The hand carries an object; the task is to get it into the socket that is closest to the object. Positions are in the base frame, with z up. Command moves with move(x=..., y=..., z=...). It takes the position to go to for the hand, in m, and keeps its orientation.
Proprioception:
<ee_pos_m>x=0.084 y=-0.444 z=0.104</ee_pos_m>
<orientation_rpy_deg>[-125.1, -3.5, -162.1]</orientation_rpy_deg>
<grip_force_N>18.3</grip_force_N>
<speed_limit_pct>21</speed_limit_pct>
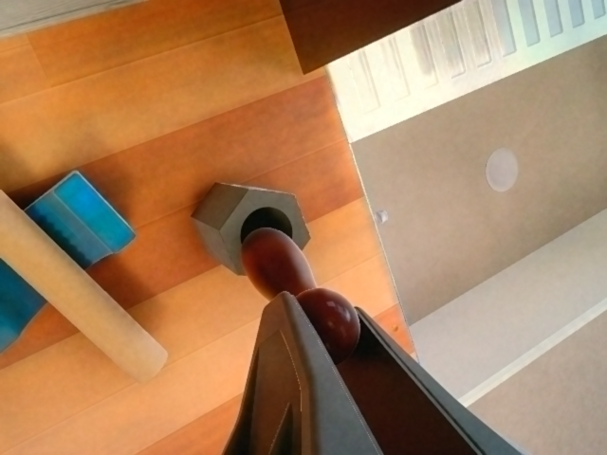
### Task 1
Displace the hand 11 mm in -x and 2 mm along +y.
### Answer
move(x=0.073, y=-0.442, z=0.104)
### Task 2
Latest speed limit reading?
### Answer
21%
